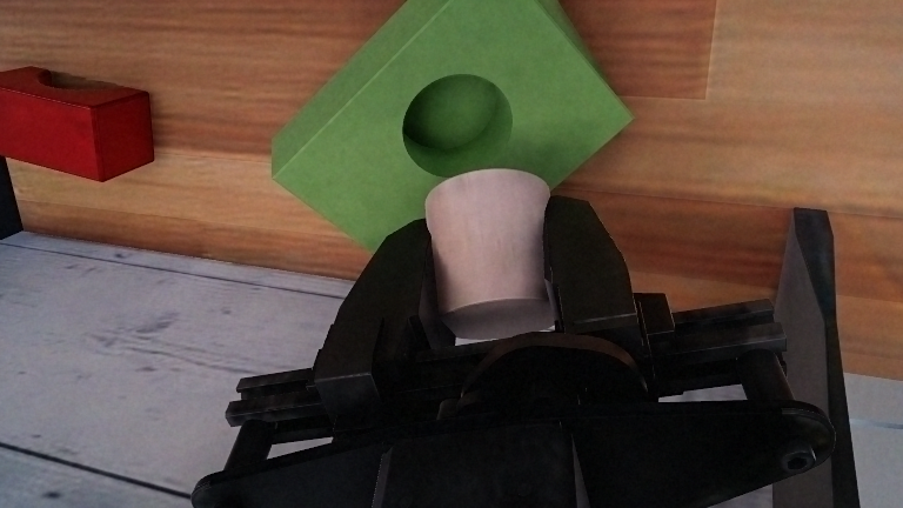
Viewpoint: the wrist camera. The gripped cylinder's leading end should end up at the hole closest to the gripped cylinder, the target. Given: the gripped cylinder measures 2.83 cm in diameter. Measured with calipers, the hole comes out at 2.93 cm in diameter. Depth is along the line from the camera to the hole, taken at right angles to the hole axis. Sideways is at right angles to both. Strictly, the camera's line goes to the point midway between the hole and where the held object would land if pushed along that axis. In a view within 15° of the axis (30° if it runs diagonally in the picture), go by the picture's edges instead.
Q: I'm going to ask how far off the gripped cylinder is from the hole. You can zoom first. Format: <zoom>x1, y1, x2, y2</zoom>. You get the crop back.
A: <zoom>300, 0, 670, 370</zoom>
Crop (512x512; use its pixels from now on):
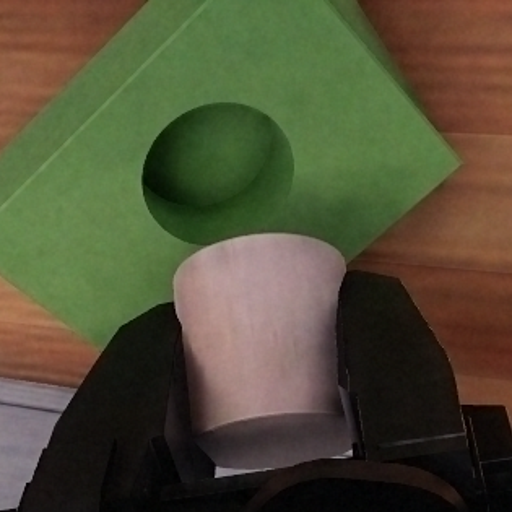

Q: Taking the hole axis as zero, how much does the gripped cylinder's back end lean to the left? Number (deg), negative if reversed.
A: 17

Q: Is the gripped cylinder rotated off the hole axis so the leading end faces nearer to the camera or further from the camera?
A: nearer

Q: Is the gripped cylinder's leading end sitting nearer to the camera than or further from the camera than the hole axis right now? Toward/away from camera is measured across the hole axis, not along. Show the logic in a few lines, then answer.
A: Leading end at (258, 273), hole at (218, 177)
Gap along the axis ≈ 32.1 mm
Pushed straight in, it lands at (219, 189)
Its miss has a component of 11.5 px further from the camera
Scale that way ≈ 4.71 px/mm
Offset = 11.5 / 4.71 = 2.4 mm
Final answer: further
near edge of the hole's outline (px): (187, 111)
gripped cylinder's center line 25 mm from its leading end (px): (274, 417)
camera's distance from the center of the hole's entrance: 19.3 cm
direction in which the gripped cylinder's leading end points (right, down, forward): [-0.08, -0.92, 0.38]
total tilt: 33 degrees
